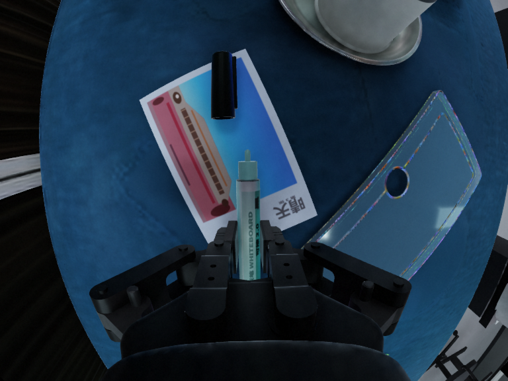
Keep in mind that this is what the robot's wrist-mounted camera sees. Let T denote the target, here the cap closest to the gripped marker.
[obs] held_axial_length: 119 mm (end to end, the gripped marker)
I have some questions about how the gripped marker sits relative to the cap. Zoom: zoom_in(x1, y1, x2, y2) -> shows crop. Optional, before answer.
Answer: zoom_in(190, 100, 310, 220)
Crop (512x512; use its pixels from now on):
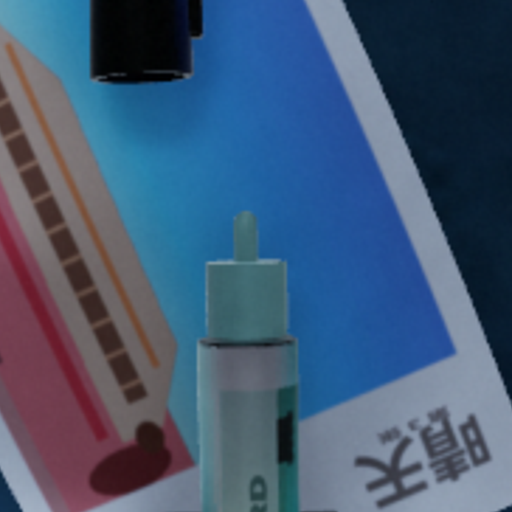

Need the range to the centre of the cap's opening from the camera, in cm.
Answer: 15.2 cm

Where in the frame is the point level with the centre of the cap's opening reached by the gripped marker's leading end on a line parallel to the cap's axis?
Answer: (241, 71)

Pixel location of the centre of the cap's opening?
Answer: (142, 78)

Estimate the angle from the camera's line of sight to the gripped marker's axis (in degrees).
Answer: 90 degrees

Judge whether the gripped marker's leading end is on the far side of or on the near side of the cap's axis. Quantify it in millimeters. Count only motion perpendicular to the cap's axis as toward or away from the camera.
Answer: Hard to tell from this view: somewhere between 6.0 mm to the near side and 10.0 mm to the far side. A closer look or another angle would help.

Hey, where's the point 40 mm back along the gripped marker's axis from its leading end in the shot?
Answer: (249, 463)

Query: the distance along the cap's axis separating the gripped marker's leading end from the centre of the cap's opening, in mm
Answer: 21.6 mm

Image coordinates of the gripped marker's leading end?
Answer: (245, 211)

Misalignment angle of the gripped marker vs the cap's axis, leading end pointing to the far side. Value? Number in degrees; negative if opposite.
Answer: 2

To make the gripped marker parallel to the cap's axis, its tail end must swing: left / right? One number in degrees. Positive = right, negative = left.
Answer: 1
